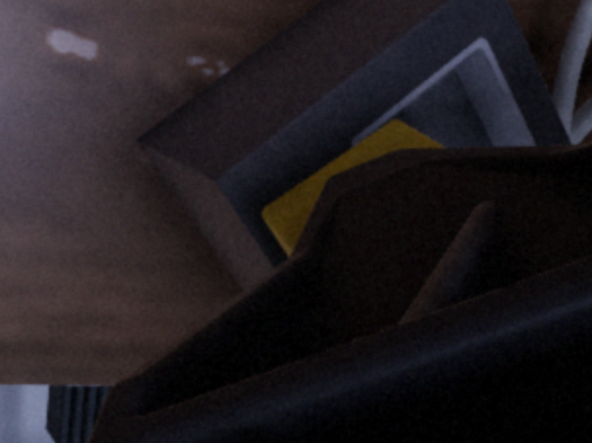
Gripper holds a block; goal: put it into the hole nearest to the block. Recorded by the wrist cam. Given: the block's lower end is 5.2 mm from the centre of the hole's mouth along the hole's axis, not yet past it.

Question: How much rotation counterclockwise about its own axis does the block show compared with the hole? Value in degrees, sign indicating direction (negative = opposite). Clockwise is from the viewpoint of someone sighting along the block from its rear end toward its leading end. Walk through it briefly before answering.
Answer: Across its leading end, its midline runs from (298, 273) to (431, 180)
Matched to the hole, that would run from (299, 273) to (431, 180)
So it's rolled about 0°
Answer: 0

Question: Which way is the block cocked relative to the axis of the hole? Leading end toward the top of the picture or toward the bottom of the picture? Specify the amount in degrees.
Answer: 7° up

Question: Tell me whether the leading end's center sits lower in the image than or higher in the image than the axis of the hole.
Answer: Lower

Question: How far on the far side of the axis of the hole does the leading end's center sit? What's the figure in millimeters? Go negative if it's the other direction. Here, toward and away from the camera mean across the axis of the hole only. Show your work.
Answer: Leading end at (365, 226), hole at (456, 160)
Gap along the axis ≈ 5.2 mm
Pushed straight in, it lands at (349, 218)
Its miss has a component of 78.4 px to the near side
Scale that way ≈ 5.15 px/mm
Offset = 78.4 / 5.15 = 15.2 mm
Answer: -15.2

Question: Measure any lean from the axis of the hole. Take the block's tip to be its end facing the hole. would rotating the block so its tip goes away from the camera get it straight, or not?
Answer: no

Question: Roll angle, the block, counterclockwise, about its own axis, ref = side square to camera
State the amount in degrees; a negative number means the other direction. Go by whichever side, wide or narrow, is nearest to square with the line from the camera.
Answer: -16
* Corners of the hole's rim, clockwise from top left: (357, 143), (481, 44), (543, 174), (431, 270)
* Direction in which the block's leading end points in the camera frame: [-0.39, -0.36, 0.85]
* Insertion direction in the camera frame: [-0.52, -0.27, 0.81]
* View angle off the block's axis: 29°
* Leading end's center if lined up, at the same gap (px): (474, 165)
